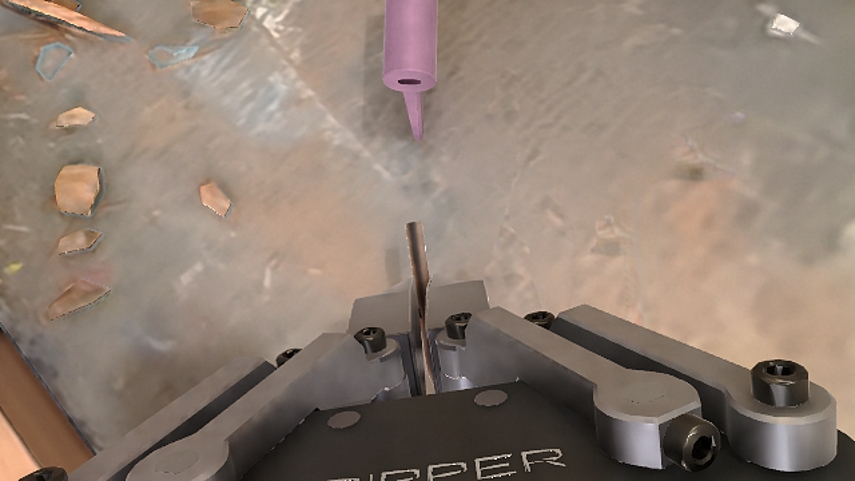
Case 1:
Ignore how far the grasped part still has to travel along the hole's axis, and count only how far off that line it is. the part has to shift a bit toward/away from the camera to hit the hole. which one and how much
toward, 7.8 mm
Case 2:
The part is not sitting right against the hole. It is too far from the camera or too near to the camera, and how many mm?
Too far from the camera, by 7.8 mm.
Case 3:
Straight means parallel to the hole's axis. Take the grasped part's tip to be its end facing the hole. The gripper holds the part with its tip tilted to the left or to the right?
The tip is tilted to the left.
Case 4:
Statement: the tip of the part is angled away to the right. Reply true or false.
false
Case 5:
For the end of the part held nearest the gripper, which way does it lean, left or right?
right
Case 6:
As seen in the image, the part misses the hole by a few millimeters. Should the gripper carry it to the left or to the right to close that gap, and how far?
To the left, 1.9 mm
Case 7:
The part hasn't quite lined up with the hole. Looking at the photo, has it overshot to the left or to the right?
It has overshot to the right.
